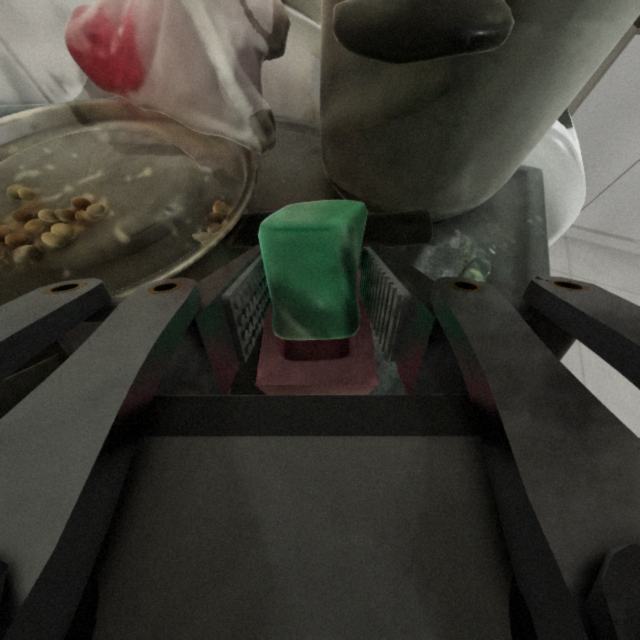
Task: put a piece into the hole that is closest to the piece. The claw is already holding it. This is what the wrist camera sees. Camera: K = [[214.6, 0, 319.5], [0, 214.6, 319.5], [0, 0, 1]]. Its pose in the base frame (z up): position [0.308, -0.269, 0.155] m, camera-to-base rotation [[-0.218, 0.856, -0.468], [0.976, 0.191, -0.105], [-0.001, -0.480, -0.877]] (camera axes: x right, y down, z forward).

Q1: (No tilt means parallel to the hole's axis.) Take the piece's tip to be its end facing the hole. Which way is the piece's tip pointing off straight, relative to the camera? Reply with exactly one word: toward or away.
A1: toward
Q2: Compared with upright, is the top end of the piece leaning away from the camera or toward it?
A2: away
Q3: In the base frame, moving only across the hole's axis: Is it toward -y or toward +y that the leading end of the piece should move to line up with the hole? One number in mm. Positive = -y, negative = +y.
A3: 1
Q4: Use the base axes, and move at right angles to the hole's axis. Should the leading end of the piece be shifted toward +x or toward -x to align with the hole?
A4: -x
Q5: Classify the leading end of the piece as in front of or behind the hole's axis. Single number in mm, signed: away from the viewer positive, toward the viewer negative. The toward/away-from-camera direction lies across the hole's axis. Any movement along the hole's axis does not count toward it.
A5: -4
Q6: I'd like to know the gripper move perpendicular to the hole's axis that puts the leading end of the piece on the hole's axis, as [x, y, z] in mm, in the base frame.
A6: [-3.9, -1.4, 0.0]
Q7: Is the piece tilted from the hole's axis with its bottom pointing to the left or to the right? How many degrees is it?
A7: Left, 0.7°
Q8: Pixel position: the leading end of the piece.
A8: (317,307)
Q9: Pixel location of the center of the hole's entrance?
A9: (317,318)
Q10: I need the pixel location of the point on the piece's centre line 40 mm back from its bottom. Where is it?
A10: (317,221)
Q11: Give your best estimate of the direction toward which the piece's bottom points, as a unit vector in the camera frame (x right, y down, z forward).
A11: [0.00, 0.79, 0.62]
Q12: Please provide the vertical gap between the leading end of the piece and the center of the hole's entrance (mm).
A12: 19 mm
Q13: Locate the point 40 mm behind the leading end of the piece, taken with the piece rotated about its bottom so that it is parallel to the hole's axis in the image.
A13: (316,243)
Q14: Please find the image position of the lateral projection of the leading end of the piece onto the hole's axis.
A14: (316,300)
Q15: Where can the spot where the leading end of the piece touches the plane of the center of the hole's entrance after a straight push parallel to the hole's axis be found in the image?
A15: (318,324)
